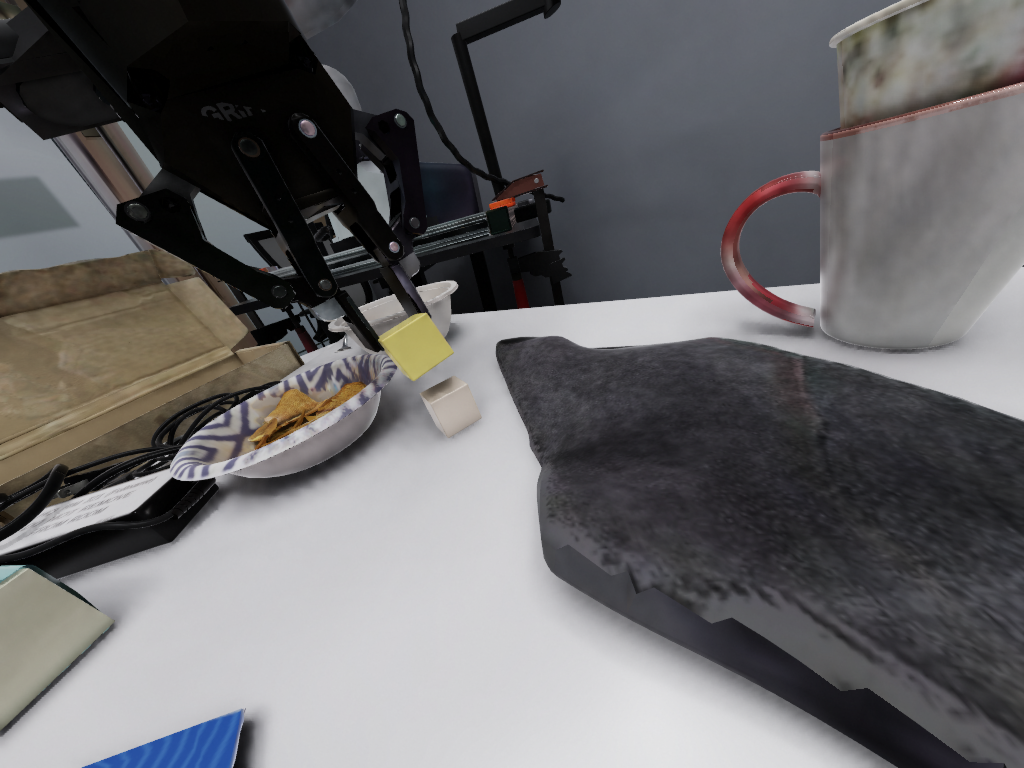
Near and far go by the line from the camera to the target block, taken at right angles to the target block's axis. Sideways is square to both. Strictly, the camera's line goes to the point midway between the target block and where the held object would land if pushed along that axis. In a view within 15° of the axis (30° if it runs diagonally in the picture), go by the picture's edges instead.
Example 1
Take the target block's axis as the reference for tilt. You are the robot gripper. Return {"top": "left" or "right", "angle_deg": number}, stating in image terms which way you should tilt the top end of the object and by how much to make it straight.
{"top": "right", "angle_deg": 11}
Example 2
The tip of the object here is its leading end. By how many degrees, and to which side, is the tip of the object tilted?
11° to the right
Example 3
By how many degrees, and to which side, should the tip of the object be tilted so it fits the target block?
11° to the left
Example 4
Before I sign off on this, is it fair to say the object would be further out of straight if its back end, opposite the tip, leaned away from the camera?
Yes
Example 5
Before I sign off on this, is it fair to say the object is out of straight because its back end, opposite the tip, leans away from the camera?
Yes
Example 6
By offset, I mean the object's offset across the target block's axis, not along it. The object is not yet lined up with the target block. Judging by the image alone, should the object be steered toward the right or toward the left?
Toward the right
